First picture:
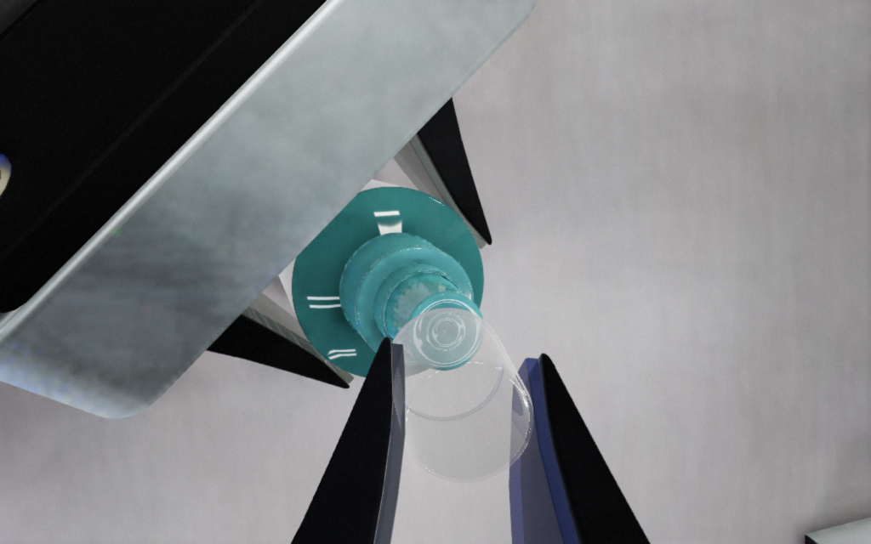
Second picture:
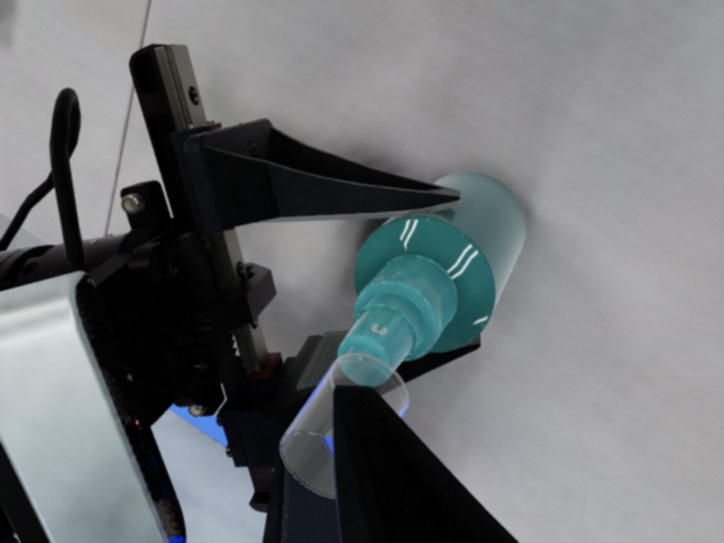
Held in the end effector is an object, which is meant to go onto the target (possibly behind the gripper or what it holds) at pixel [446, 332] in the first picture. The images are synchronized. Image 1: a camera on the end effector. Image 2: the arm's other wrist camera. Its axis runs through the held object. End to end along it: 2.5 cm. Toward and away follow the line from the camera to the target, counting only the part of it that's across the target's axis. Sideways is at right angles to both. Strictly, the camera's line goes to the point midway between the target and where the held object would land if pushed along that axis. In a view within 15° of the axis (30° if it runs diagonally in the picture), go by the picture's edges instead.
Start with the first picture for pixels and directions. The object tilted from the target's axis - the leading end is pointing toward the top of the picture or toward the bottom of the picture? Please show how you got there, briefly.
Leading end at (445, 364)
20 mm back along its center line: (463, 409)
If it were straight, that would be at (481, 402)
The difference has a component of 5.9 px toward the bottom of the picture
At about 6.44 px/mm, that's 5.9 / 6.44 = 0.9 mm
Its rear end leans asin(0.9 / 20) = 3° that way, so its leading end points toward the top of the picture
Final answer: up
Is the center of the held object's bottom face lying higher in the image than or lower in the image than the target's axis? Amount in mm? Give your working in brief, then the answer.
Leading end at (445, 364), target at (446, 332)
Gap along the axis ≈ 4.4 mm
Pushed straight on, it lands at (439, 358)
Its miss has a component of 25.1 px toward the bottom of the picture
Scale that way ≈ 5.43 px/mm
Offset = 25.1 / 5.43 = 4.6 mm
Final answer: 4.6 mm lower
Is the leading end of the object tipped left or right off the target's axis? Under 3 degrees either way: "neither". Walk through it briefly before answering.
Leading end at (445, 364)
20 mm back along its center line: (463, 409)
If it were straight, that would be at (481, 402)
The difference has a component of 18.0 px left
At about 6.47 px/mm, that's 18.0 / 6.47 = 2.8 mm
Its rear end leans asin(2.8 / 20) = 8° that way, so its leading end points right
Final answer: right
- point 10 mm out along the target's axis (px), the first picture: (462, 346)
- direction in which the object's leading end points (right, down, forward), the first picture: [-0.11, -0.22, 0.97]
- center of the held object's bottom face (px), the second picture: (368, 387)
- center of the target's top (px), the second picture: (363, 362)
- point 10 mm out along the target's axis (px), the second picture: (346, 384)
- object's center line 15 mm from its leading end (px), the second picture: (340, 431)
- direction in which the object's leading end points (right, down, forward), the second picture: [0.41, -0.49, 0.77]
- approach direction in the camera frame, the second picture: [0.39, -0.37, 0.85]
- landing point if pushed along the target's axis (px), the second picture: (375, 377)
